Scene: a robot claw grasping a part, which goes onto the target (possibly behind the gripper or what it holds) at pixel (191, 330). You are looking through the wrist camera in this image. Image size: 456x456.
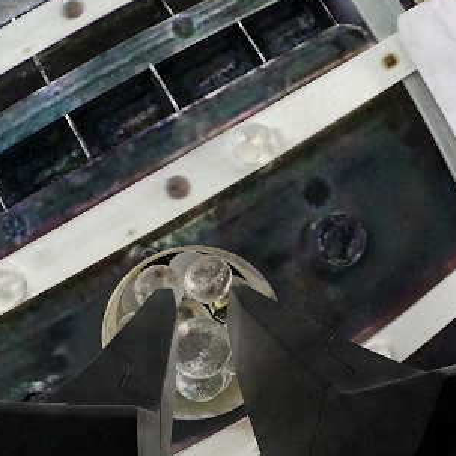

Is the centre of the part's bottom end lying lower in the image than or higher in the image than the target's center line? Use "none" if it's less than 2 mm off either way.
higher
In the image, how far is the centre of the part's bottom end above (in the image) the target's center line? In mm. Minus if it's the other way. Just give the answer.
3.6
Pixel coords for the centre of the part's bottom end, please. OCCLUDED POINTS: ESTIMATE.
[199, 347]
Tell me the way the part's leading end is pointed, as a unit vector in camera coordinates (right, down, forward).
[0.01, 0.12, 0.99]
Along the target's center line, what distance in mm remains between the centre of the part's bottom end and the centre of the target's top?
Hard to tell when looking along the axis: probably 26 to 42 mm. A side view would settle it.
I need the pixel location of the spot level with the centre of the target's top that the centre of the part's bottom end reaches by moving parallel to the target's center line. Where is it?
[188, 319]
